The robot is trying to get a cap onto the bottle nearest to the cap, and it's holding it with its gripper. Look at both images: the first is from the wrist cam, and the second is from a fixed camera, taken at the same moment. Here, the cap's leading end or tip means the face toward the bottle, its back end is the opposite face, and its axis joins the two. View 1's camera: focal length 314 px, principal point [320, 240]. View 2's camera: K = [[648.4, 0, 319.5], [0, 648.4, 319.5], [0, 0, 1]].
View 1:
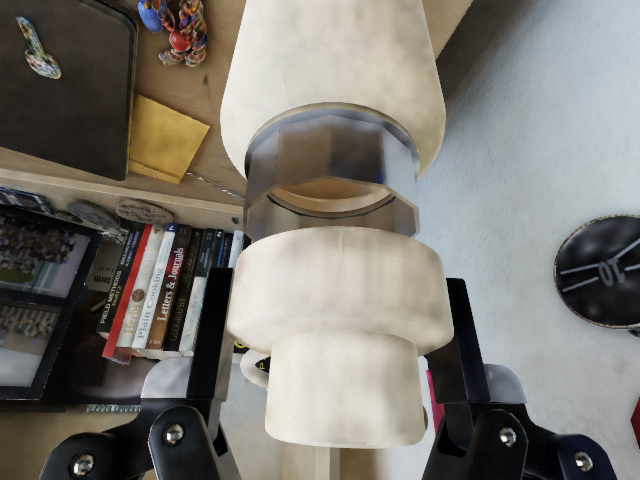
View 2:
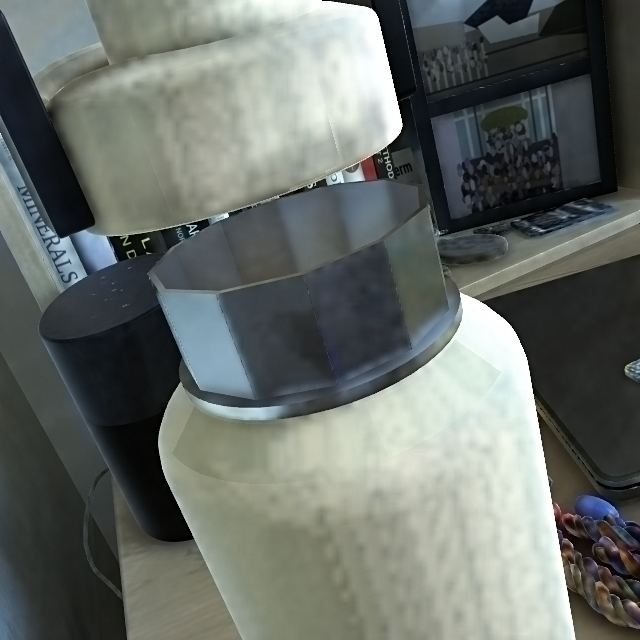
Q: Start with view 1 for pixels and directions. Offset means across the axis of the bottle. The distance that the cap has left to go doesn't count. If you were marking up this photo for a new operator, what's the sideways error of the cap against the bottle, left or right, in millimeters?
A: Right, 2.9 mm

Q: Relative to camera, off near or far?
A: Far

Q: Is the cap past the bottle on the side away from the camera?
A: Yes

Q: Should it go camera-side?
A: Yes.
